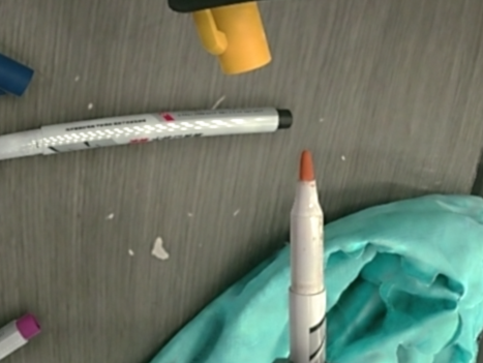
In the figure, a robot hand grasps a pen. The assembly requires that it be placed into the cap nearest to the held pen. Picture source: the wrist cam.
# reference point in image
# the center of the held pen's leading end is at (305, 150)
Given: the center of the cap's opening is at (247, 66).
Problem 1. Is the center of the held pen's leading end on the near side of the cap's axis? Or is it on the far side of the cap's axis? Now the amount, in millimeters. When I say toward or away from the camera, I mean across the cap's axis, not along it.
Far side, 3.1 mm
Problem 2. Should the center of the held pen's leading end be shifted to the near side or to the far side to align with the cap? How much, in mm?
Near side, 3.1 mm
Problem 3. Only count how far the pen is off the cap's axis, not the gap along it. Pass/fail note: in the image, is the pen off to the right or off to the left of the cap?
Off to the right
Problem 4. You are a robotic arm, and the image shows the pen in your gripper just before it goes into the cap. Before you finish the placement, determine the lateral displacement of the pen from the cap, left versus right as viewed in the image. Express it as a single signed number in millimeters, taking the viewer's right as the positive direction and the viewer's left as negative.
+7.7 mm
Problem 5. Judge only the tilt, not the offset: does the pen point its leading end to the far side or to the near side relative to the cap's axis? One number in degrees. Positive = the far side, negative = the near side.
15
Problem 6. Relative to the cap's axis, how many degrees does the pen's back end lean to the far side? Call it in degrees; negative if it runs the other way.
-15
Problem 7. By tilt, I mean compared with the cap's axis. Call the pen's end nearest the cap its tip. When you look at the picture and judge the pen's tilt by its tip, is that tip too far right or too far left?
The tip is too far right.
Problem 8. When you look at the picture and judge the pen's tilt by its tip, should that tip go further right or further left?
The tip should go further left.
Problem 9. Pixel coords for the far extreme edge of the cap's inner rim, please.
(246, 61)
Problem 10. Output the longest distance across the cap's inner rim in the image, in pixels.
42 px
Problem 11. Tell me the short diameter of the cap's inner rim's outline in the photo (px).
8 px
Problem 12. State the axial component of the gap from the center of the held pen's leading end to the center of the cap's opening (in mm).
24.6 mm
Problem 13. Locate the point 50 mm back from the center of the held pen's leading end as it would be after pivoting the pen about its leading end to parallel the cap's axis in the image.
(341, 302)
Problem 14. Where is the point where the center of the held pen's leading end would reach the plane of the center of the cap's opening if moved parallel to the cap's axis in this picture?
(280, 54)
